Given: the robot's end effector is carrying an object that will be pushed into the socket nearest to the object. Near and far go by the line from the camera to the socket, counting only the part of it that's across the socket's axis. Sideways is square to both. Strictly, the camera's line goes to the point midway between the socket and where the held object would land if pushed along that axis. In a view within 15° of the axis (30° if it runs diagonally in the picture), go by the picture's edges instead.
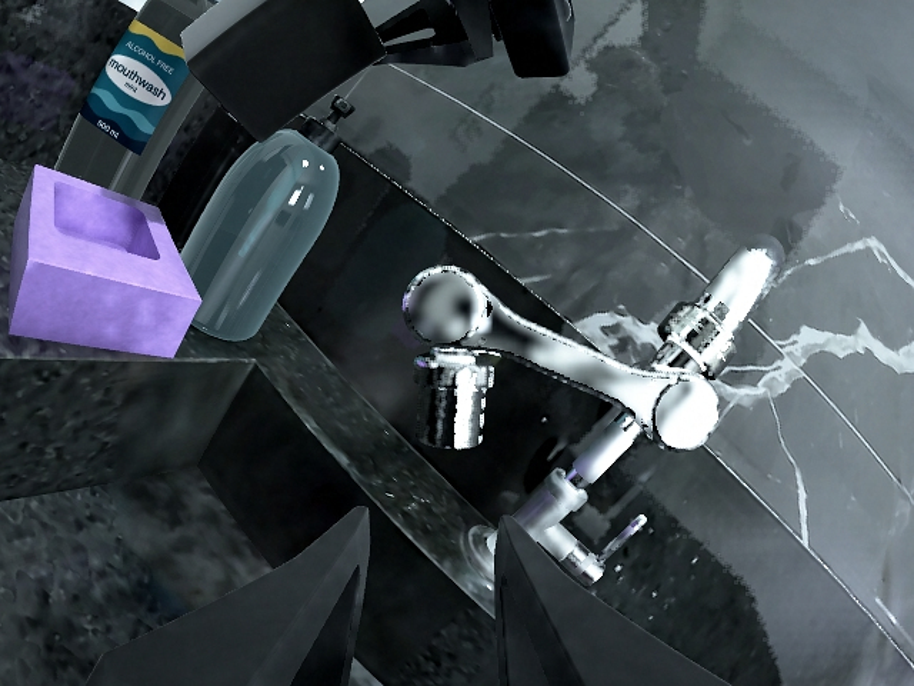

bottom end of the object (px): [218, 86]
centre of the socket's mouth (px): [104, 218]
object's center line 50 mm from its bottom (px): [291, 31]
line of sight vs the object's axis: 82°
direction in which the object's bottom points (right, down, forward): [-0.82, 0.57, 0.07]
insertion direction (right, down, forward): [-0.62, 0.76, 0.20]
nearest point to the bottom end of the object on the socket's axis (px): [188, 68]
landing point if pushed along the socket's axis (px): [135, 229]

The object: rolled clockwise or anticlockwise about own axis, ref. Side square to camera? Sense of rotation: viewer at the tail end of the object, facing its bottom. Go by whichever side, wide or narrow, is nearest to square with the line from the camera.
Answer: anticlockwise

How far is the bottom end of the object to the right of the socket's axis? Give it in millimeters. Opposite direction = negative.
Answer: 21.3

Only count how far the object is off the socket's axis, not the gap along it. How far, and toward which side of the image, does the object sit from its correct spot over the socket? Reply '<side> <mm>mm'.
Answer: right 21.3mm

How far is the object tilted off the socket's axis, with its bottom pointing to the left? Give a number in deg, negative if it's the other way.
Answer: 17

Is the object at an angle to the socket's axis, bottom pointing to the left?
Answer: yes

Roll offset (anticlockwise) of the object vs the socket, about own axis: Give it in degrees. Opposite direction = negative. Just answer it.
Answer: 0

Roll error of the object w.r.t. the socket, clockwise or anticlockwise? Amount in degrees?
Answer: 0°

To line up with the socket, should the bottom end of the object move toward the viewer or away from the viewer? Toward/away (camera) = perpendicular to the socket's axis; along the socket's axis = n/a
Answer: toward
